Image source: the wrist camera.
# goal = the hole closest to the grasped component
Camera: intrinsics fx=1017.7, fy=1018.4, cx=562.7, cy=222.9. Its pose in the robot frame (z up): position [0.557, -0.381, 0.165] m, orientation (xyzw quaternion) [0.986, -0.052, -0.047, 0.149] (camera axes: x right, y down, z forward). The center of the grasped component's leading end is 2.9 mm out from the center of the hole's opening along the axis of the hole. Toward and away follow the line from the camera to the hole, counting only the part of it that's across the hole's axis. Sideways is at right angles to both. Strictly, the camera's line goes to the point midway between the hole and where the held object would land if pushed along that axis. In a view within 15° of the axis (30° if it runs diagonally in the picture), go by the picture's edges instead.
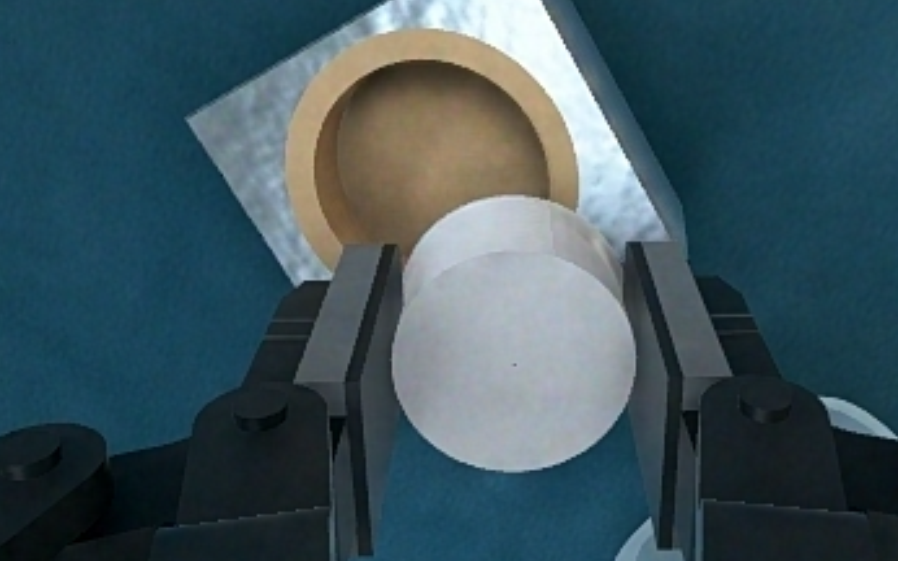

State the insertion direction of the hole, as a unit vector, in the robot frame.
[0.00, 0.00, -1.00]

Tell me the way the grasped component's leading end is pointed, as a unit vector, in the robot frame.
[-0.12, 0.02, -0.99]

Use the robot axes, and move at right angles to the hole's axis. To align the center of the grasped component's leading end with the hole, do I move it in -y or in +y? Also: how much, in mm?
19 mm +y

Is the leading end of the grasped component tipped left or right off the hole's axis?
Left

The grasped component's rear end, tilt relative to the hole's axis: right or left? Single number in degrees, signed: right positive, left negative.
6

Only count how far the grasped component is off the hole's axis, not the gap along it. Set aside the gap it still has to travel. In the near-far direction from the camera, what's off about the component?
It's too far from the camera.

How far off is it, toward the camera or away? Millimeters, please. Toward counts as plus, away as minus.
-10 mm

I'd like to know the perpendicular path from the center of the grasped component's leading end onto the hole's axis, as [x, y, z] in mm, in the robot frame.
[-9.8, 18.7, 0.0]

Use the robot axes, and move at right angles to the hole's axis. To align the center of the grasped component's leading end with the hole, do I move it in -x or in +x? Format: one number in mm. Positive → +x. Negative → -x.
-10

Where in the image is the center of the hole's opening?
(430, 180)

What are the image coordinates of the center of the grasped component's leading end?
(515, 307)

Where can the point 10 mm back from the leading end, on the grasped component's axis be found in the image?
(514, 336)

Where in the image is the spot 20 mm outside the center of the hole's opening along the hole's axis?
(397, 223)
